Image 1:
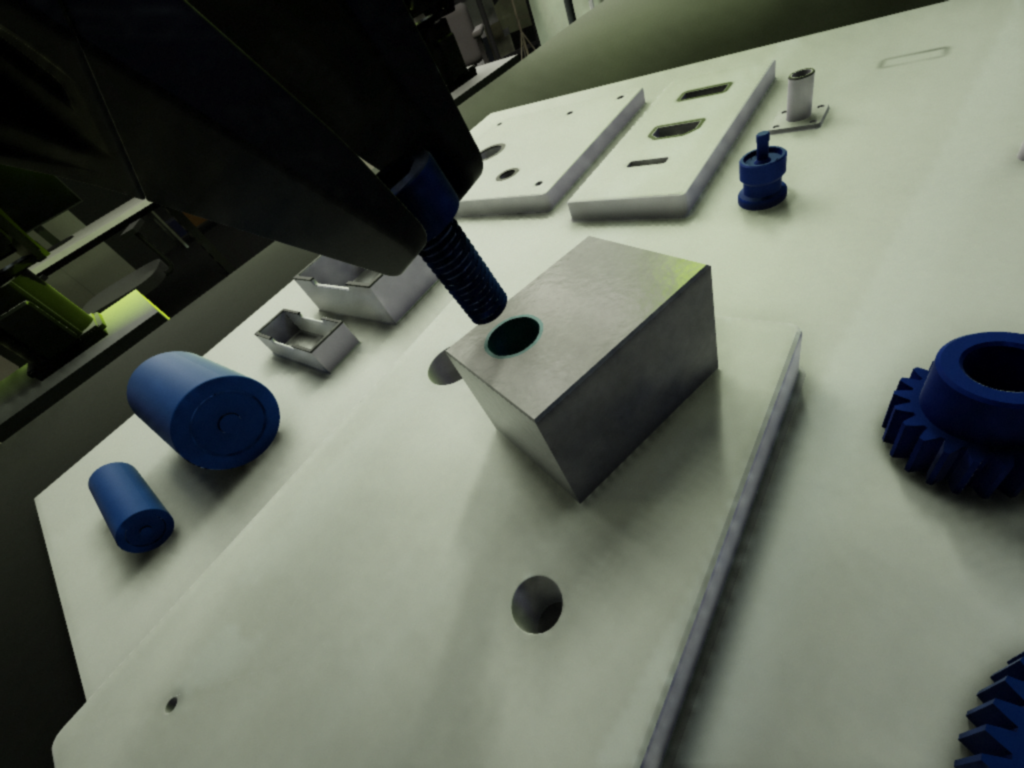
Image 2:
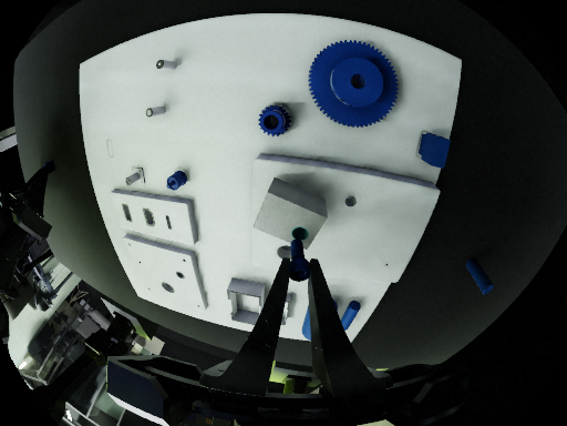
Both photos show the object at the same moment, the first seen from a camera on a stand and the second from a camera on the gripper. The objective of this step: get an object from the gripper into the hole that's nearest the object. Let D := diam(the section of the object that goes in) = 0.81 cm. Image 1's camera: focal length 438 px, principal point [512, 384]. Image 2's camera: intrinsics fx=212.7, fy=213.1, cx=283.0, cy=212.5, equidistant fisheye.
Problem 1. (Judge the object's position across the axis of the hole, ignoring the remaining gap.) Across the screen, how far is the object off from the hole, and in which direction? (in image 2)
1.5 mm to the left
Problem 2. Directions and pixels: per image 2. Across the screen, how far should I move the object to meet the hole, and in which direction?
1.5 mm to the right
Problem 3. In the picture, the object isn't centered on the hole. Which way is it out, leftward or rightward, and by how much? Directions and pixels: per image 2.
Leftward, 1.5 mm
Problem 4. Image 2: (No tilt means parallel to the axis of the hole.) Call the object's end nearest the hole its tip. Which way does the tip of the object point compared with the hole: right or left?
Left
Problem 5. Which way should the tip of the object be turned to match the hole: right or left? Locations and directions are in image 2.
Right
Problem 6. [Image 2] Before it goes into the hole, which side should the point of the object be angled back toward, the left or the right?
It should be angled back toward the right.
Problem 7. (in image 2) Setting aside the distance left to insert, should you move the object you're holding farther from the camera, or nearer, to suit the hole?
Nearer
